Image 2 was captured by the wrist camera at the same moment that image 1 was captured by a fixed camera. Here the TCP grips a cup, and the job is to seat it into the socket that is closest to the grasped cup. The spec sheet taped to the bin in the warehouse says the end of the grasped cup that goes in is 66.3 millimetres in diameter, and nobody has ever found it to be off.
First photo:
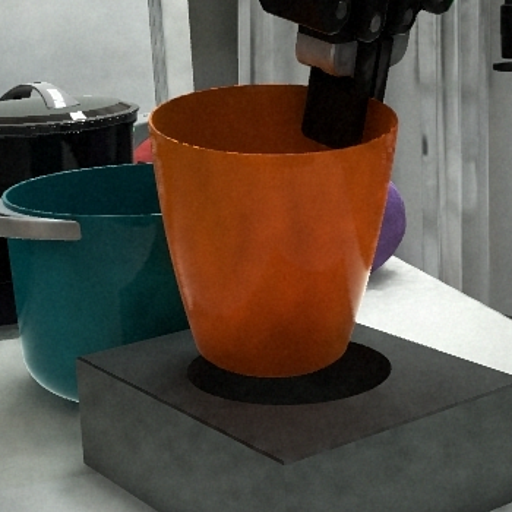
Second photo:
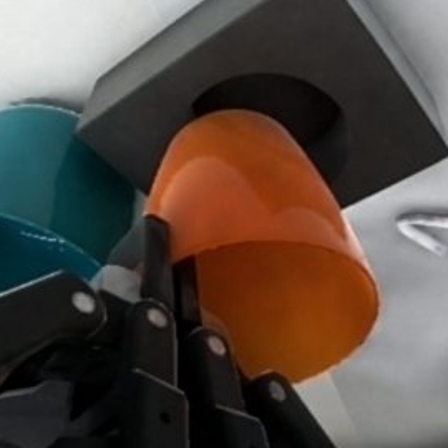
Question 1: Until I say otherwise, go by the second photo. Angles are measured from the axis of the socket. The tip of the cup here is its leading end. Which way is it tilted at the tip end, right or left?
left
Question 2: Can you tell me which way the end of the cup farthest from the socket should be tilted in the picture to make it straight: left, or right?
Left
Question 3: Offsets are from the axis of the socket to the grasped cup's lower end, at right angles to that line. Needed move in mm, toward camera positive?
6.2 mm
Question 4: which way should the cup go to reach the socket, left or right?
right
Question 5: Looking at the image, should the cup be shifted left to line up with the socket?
No
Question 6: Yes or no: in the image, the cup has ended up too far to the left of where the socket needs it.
Yes
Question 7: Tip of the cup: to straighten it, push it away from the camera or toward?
Toward
